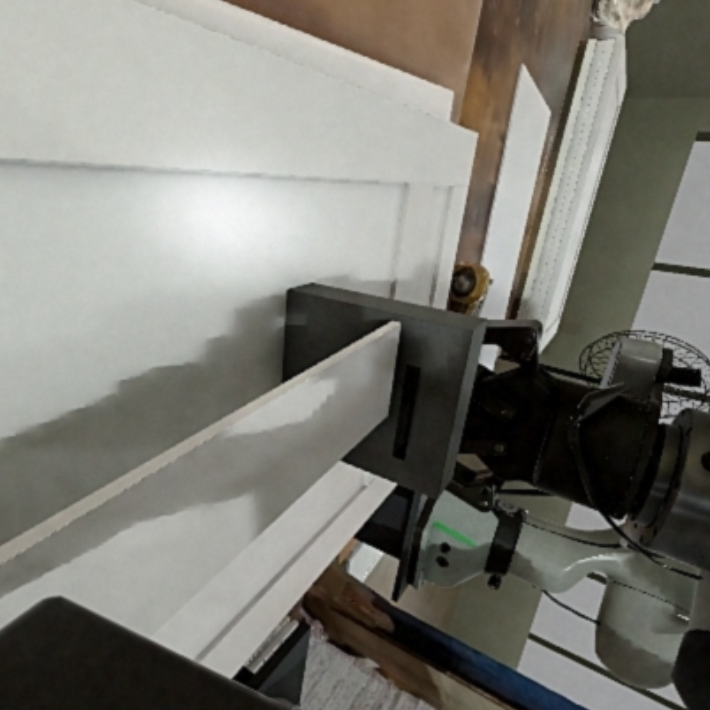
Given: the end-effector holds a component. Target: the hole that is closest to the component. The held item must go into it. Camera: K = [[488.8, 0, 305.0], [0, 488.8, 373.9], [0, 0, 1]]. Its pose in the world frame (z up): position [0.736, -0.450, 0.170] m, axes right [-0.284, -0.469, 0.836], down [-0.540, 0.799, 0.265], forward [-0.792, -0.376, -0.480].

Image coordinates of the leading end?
x=390, y=369
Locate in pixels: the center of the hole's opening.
x=405, y=414
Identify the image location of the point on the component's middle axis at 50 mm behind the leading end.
x=345, y=403
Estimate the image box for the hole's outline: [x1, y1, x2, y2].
[391, 364, 420, 460]
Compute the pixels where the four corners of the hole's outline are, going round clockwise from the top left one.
x=406, y=364, x=420, y=367, x=404, y=460, x=391, y=456
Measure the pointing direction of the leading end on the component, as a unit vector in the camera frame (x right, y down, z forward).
[0.54, -0.32, 0.78]
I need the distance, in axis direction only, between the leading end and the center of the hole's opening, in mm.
3.3 mm
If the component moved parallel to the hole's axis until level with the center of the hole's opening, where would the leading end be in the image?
x=392, y=368
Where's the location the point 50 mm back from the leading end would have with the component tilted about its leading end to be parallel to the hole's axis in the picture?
x=345, y=400
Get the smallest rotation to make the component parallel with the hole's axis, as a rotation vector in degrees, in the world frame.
[0, 0, -2]
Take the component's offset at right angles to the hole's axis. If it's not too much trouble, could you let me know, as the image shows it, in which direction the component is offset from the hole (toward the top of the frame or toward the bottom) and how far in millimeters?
Toward the top of the frame, 24.9 mm
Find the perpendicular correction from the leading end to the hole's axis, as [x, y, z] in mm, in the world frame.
[-18.7, 15.0, 11.4]
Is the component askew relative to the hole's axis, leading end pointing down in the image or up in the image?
Up
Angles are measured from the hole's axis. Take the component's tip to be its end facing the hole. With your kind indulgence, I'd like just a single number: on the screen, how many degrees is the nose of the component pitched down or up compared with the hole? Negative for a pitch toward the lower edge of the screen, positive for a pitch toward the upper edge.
+2°
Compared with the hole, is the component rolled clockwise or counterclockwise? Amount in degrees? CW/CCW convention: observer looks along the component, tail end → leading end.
0°
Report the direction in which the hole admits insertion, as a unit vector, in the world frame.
[-0.62, -0.78, 0.00]
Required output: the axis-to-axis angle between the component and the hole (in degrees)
2°
